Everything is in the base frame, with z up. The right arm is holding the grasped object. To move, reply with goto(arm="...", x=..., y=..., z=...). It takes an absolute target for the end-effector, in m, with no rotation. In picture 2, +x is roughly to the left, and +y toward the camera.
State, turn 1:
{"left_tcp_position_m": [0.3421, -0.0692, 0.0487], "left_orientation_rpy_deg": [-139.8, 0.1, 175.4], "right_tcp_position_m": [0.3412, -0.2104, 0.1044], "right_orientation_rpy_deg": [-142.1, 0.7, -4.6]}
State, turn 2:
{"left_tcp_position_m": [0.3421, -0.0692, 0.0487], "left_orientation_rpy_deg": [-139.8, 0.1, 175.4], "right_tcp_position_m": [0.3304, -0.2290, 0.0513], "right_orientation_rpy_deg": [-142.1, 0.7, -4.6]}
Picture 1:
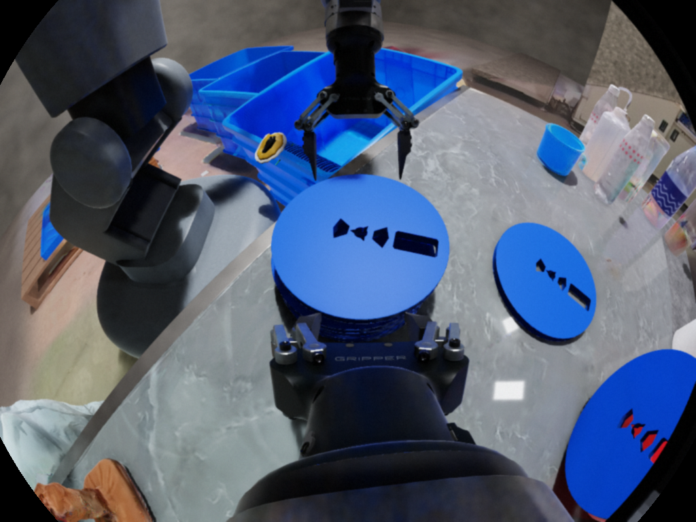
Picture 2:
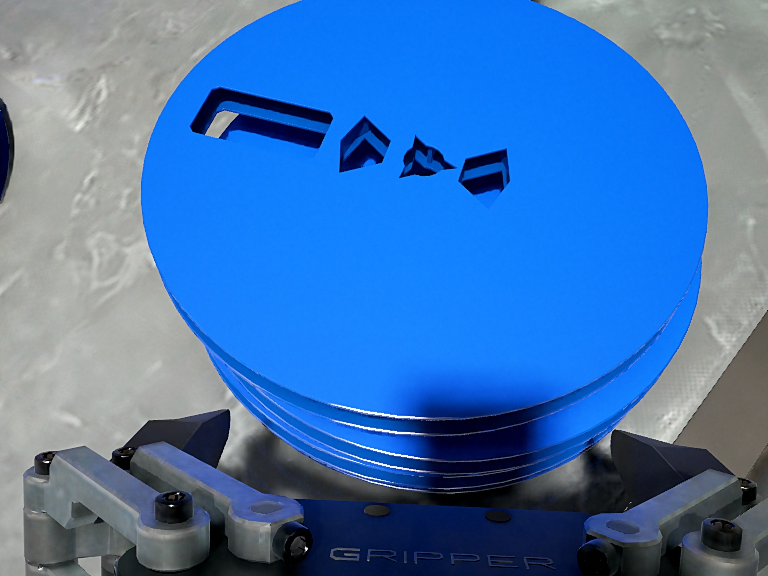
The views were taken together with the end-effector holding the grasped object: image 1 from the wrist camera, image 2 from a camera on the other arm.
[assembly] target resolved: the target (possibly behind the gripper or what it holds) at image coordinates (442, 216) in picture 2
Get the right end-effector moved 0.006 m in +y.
goto(arm="right", x=0.3304, y=-0.2230, z=0.0513)
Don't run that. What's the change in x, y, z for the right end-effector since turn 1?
[-0.0108, -0.0186, -0.0531]
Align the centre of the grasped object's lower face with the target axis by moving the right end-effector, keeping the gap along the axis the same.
goto(arm="right", x=0.3224, y=-0.2285, z=0.0513)
